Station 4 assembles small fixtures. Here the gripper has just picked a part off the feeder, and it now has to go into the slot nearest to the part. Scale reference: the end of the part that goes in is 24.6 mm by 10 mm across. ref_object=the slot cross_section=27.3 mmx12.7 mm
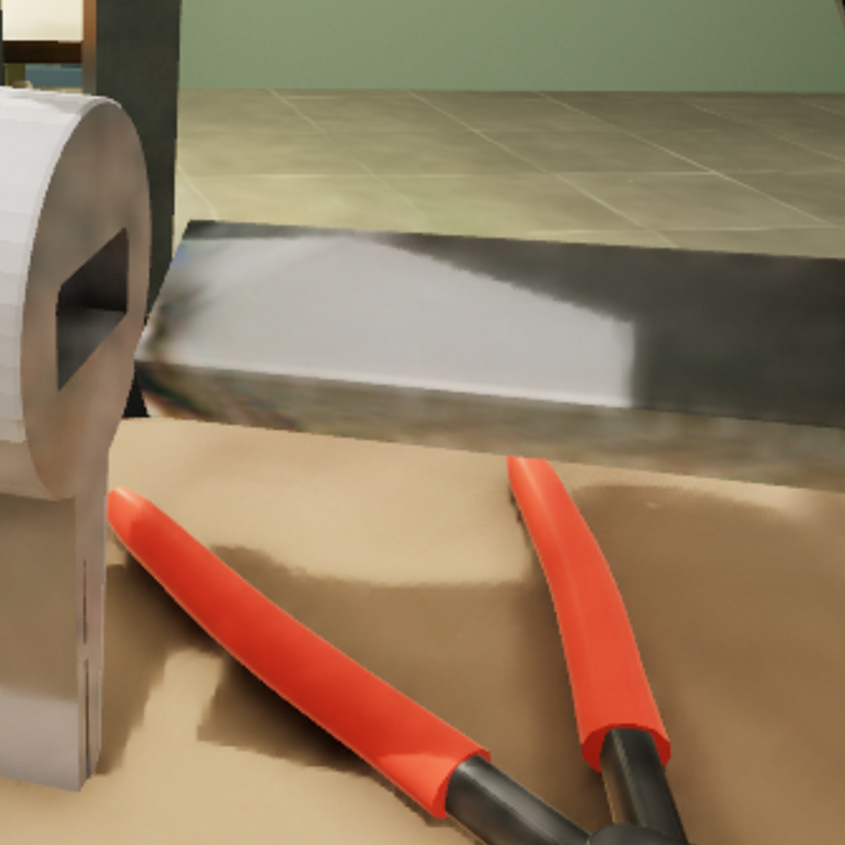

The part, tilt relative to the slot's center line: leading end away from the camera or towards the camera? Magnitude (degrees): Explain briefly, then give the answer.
If it were straight, the part would be seen about 76° from end-on
It's seen about 71° from end-on
Its tail end leans 76 - 71 = 5° towards the camera, so its leading end points away from the camera
Answer: 5° away
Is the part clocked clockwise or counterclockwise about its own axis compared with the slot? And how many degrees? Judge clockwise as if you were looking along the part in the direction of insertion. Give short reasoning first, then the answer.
Across its leading end, its midline runs from x=139, y=389 to x=196, y=240
Matched to the slot, that would run from x=133, y=348 to x=200, y=279
So it's rolled about 27° counterclockwise
Answer: 27° counterclockwise
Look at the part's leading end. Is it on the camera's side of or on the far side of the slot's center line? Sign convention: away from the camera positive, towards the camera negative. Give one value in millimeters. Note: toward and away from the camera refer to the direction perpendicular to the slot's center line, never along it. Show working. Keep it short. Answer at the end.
Leading end at x=169, y=311, slot at x=95, y=302
Gap along the axis ≈ 10.0 mm
Pushed straight in, it lands at x=89, y=300
Its miss has a component of 5.6 px towards the camera
Scale that way ≈ 2.48 px/mm
Offset = 5.6 / 2.48 = 2.3 mm
Answer: -2.3
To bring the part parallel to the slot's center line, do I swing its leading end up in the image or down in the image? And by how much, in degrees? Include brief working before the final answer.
Leading end at x=169, y=311
50 mm back along its center line: x=605, y=348
If it were straight, that would be at x=599, y=367
The difference has a component of 19.1 px up in the image
At about 9.08 px/mm, that's 19.1 / 9.08 = 2.1 mm
Its tail end leans asin(2.1 / 50) = 2° that way, so its leading end points down in the image
Answer: 2° up
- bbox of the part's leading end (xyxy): [134, 219, 201, 413]
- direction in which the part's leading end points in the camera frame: [-0.96, -0.09, 0.27]
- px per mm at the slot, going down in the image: 8.1
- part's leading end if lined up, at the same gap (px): x=173, y=312
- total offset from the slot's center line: 2.2 mm
